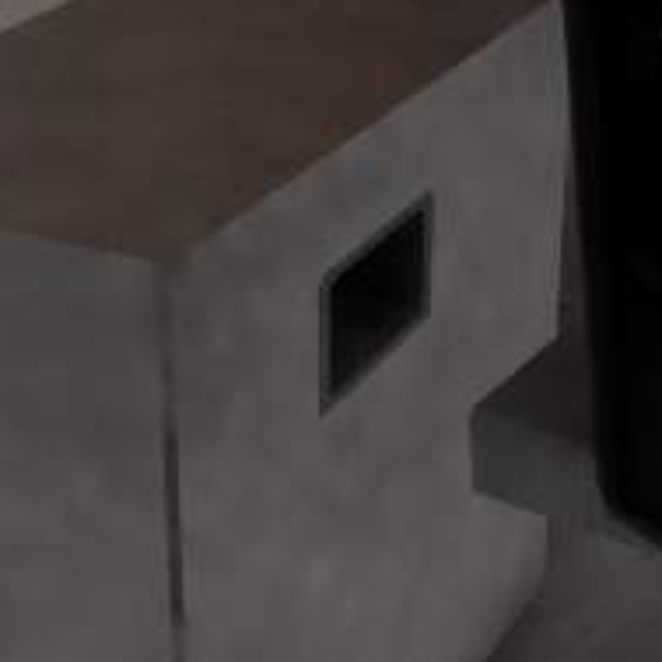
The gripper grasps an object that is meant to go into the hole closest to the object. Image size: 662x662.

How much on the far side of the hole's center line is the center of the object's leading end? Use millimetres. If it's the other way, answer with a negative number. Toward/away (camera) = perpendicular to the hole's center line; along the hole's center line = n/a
-6.8
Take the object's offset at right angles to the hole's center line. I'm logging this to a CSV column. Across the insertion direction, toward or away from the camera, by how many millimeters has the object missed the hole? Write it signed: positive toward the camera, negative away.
6.8
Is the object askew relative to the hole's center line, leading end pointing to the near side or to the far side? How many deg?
9.7° to the far side
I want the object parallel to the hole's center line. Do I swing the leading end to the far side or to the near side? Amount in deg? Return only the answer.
9.7° to the near side
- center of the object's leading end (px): (524, 404)
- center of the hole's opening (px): (378, 298)
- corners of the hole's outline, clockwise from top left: (329, 282), (424, 205), (422, 312), (330, 397)
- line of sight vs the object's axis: 62.5°
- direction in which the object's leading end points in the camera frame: [-0.85, -0.24, 0.47]
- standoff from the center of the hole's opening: 14.4 mm
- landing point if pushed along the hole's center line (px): (325, 360)
